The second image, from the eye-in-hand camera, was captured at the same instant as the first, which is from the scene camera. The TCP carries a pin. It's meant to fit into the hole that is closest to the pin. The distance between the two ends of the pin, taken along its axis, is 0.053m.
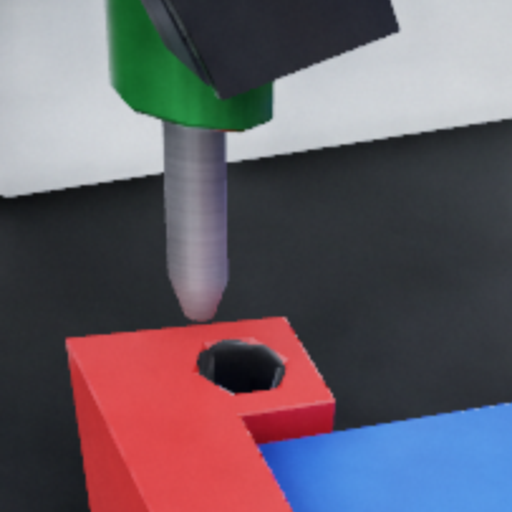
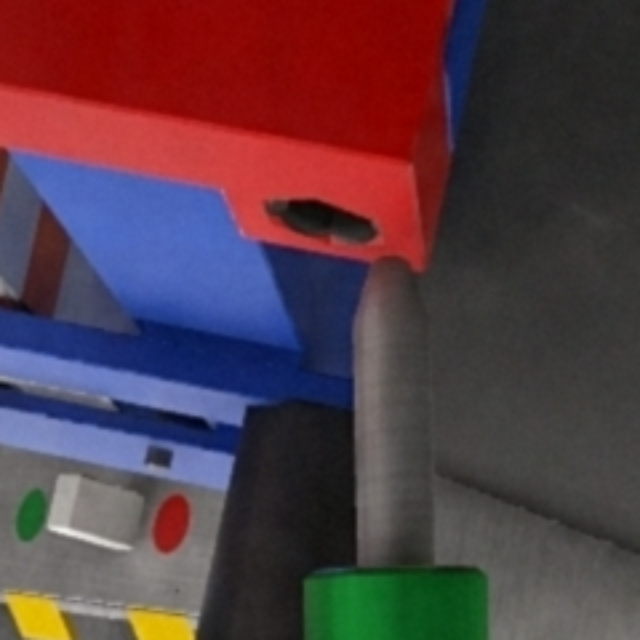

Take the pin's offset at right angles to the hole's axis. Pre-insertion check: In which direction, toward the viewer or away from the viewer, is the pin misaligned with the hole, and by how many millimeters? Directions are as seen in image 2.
Toward the viewer, 3.6 mm
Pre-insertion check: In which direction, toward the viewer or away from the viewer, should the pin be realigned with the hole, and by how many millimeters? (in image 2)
Away from the viewer, 3.6 mm
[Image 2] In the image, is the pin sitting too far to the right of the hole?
Yes
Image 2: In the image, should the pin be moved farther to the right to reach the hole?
No
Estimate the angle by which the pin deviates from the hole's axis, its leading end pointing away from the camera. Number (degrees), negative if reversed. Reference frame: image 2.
-2
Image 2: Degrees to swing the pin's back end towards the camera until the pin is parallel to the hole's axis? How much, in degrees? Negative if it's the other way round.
2
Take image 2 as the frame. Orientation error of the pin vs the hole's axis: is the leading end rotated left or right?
Left
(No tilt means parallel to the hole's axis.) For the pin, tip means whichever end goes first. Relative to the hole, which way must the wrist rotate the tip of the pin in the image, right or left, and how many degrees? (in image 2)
Right, 14 degrees
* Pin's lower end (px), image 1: [199, 316]
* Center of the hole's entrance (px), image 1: [242, 365]
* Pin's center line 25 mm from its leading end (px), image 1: [193, 100]
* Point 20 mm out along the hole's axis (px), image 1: [243, 224]
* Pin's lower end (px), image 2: [390, 259]
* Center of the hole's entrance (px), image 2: [322, 222]
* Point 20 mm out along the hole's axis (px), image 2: [268, 468]
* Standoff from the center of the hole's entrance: 2.6 mm
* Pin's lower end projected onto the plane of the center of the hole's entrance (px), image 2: [398, 226]
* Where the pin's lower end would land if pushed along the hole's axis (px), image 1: [199, 333]
